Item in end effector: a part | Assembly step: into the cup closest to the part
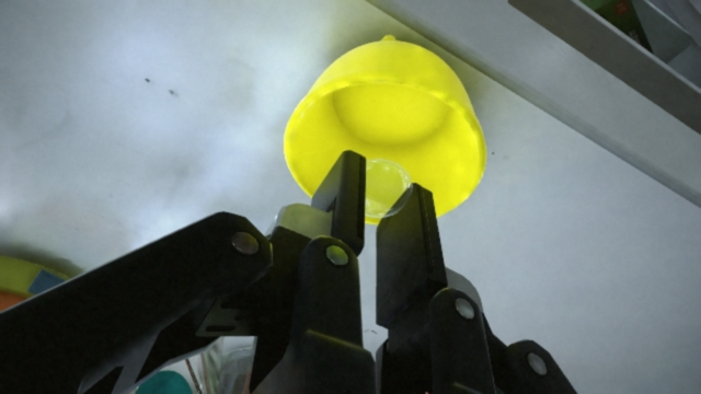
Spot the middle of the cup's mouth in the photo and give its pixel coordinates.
[381, 163]
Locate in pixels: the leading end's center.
[377, 183]
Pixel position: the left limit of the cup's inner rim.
[289, 150]
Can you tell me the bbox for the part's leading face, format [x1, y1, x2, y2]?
[346, 156, 410, 207]
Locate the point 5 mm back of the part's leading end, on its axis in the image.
[378, 193]
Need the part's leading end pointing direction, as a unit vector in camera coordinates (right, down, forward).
[0.04, -0.62, 0.79]
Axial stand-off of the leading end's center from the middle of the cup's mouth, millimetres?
5 mm
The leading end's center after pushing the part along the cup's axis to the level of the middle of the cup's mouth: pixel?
[379, 171]
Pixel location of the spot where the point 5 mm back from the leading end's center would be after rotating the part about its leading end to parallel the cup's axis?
[376, 195]
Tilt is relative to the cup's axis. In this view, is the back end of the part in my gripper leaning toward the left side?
No
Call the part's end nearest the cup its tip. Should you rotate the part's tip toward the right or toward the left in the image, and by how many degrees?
Toward the right, 5°
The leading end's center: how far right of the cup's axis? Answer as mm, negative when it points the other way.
0
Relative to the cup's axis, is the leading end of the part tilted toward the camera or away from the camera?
away
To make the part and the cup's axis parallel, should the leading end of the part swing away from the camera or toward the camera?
toward
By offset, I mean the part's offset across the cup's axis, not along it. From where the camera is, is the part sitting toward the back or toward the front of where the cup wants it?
back
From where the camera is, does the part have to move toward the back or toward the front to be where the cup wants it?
front
